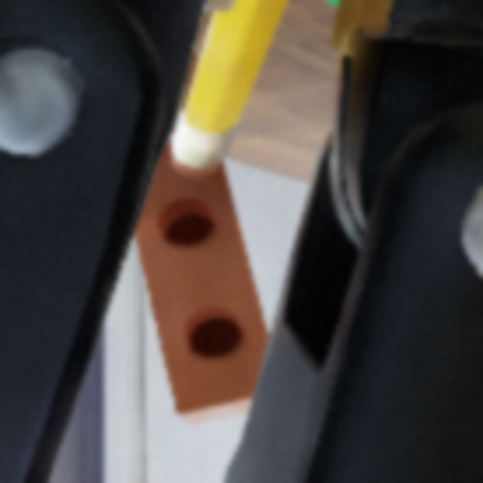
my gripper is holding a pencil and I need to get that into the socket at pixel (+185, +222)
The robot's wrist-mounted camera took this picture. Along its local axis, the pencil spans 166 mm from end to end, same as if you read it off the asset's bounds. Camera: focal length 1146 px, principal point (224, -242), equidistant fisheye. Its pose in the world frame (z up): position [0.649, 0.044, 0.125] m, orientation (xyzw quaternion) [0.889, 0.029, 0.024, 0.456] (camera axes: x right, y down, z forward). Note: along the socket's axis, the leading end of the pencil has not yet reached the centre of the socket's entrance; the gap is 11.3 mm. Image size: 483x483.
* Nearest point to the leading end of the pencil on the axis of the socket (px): (179, 205)
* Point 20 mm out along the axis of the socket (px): (174, 190)
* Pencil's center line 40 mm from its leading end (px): (237, 36)

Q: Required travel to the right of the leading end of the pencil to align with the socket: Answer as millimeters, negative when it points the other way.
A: -2.0

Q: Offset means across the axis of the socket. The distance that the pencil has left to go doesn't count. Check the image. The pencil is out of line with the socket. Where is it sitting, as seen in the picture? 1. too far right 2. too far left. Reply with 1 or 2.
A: 1

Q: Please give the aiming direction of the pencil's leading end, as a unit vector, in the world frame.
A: [-0.07, -0.99, 0.08]

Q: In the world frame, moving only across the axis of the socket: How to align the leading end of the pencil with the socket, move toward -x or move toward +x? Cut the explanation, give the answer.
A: -x
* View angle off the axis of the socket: 13°
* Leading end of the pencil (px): (194, 159)
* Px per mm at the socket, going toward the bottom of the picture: 6.4

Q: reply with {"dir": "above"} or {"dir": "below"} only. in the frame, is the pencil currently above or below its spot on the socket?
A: {"dir": "above"}

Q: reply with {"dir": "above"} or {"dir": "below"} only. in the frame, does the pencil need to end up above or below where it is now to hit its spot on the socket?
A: {"dir": "below"}

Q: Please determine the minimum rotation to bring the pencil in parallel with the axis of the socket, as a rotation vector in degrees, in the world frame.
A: [5, 1, 11]

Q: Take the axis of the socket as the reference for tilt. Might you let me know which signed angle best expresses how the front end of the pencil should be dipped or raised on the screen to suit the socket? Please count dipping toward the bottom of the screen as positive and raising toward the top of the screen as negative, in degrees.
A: -5°

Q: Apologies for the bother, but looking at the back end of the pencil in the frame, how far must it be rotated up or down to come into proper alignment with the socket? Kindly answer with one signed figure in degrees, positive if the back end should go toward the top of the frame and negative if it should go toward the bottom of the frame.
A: -5°
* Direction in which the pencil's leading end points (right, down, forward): [-0.14, 0.64, 0.75]

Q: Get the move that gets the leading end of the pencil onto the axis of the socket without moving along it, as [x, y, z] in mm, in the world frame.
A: [-2.1, -0.3, 6.7]
